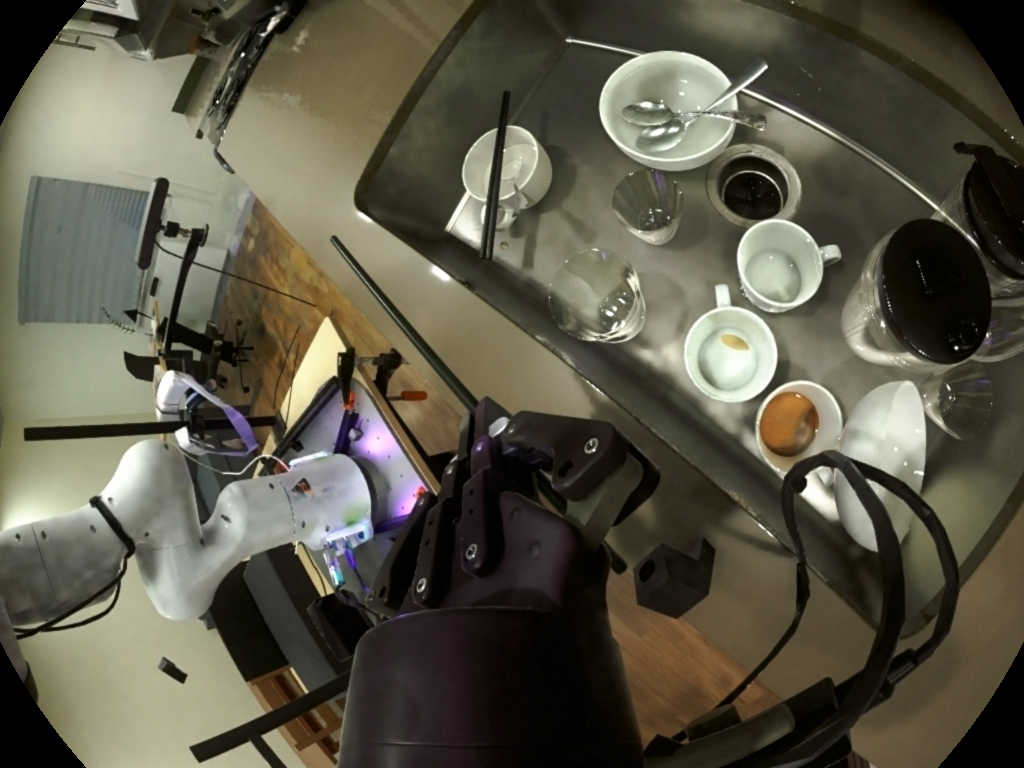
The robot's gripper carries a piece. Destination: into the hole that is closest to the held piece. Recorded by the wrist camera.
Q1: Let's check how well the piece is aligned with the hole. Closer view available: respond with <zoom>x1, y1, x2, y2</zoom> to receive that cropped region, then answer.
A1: <zoom>600, 520, 700, 620</zoom>
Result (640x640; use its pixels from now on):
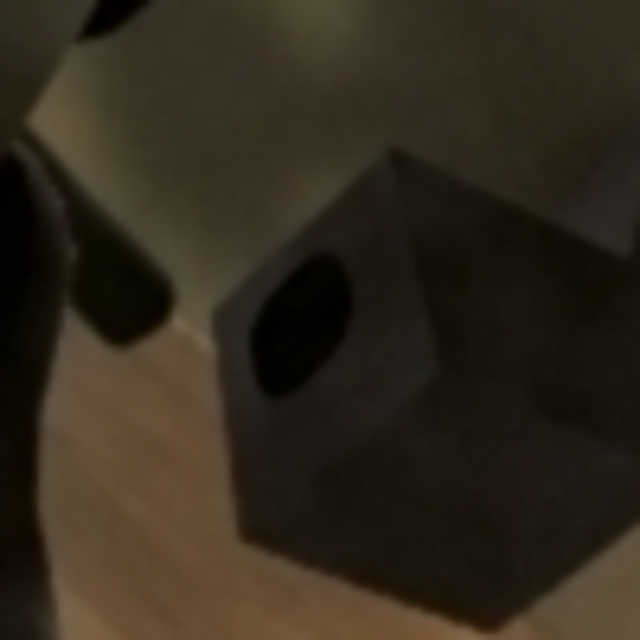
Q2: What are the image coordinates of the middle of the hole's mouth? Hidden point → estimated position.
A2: (300, 324)
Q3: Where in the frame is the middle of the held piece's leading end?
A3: (147, 320)
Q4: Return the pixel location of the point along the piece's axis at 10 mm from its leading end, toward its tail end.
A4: (79, 248)
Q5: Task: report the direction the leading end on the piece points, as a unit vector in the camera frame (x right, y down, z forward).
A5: [0.66, 0.75, -0.03]
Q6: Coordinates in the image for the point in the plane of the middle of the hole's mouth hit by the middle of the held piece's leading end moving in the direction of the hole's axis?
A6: (270, 374)
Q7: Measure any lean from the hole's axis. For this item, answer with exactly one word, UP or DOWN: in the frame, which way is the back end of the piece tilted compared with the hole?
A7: UP
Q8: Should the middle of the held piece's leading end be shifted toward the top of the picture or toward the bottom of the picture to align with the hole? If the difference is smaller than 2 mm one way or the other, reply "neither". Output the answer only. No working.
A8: Up
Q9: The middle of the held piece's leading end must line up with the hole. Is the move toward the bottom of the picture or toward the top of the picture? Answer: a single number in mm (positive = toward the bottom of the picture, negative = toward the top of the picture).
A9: -5.2
